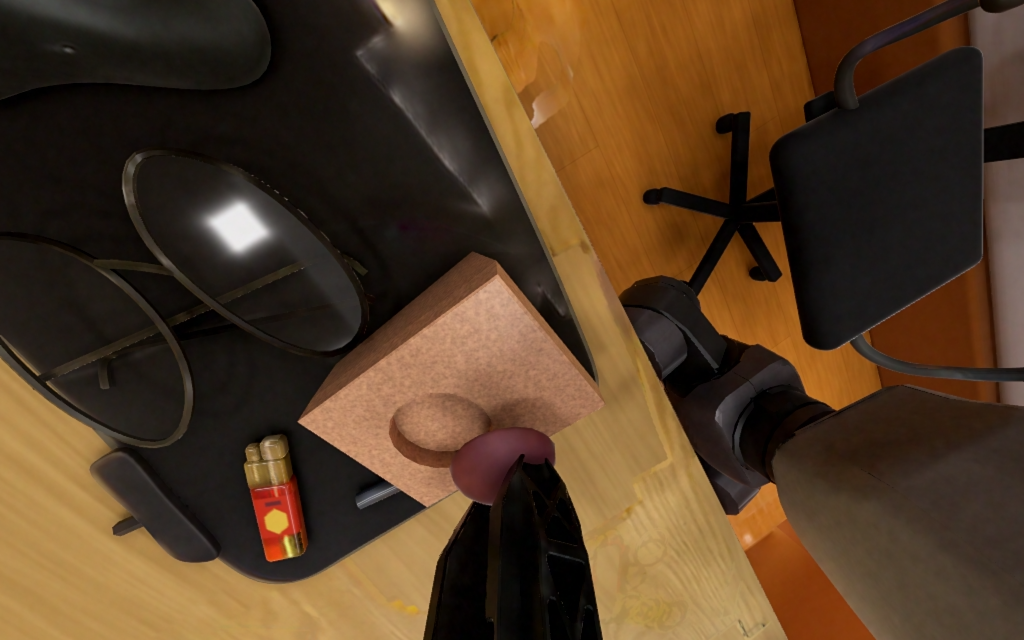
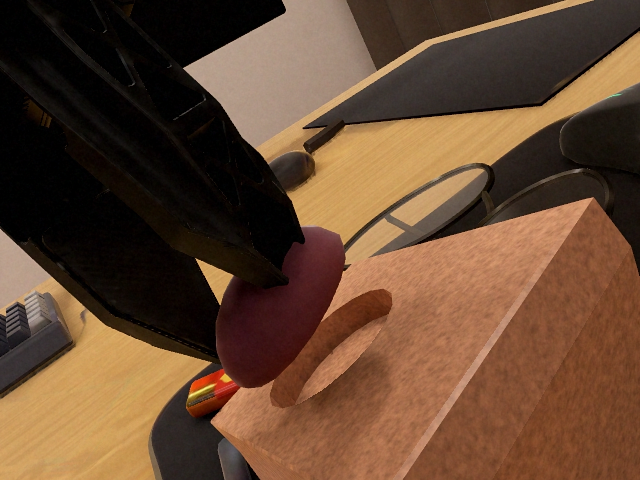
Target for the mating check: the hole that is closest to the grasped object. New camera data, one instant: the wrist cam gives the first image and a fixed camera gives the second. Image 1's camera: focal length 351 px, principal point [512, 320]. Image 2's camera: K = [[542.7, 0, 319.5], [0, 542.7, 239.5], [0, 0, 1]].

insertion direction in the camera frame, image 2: [0.65, 0.74, 0.17]
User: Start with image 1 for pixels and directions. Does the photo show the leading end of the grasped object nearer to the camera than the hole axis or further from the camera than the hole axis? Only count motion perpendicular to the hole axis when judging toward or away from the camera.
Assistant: nearer
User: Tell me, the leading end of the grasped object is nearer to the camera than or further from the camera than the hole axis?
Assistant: nearer
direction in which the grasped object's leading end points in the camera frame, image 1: [-0.20, -0.65, 0.73]
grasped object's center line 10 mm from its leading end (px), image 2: [258, 288]
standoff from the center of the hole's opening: 20.0 mm
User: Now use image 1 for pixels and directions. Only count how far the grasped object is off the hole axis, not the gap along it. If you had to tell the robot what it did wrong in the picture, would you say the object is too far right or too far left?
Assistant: I'd say it's too far right.
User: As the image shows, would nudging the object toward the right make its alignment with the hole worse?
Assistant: Yes
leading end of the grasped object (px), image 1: [502, 454]
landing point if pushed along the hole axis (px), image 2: [352, 373]
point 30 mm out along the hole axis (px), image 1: [433, 496]
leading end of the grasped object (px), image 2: [295, 311]
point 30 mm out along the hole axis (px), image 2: [257, 266]
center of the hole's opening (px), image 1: [441, 433]
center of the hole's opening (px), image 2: [329, 344]
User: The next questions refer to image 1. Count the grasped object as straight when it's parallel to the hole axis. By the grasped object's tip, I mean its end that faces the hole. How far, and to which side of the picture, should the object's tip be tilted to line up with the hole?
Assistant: 9° to the right
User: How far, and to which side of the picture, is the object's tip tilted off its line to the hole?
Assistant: 9° to the left
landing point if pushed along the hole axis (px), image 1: [500, 416]
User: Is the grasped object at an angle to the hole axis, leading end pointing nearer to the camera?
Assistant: yes
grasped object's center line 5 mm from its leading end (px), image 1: [504, 467]
